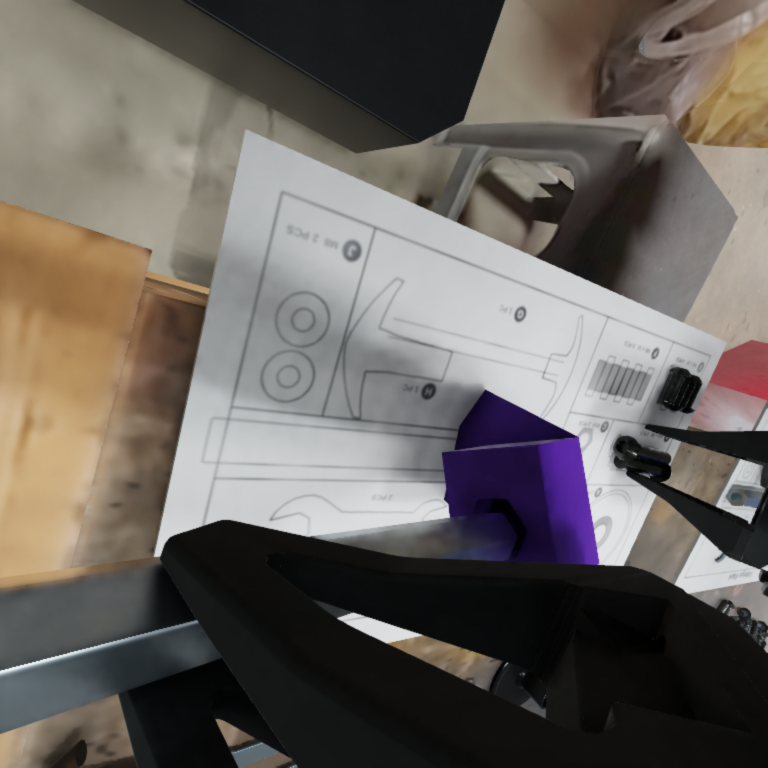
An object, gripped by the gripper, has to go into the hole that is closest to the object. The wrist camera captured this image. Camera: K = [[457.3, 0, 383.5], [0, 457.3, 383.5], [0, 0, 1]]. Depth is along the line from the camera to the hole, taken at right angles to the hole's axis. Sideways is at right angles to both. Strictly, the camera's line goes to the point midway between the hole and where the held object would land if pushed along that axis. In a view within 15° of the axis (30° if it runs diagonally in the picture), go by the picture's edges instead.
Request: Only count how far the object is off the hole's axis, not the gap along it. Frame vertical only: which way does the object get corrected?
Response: Toward the top
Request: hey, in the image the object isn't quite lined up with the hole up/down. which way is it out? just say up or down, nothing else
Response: down
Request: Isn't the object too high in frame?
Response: No
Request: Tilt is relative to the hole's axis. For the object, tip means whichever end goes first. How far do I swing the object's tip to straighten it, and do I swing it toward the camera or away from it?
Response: 8°, toward the camera
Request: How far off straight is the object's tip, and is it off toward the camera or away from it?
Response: 8°, away from the camera
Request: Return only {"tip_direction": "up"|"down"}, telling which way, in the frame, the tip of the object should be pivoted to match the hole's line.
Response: {"tip_direction": "up"}
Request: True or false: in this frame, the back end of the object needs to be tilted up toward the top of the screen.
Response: False
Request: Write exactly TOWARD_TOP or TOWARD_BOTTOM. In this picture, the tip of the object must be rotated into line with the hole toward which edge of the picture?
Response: TOWARD_TOP
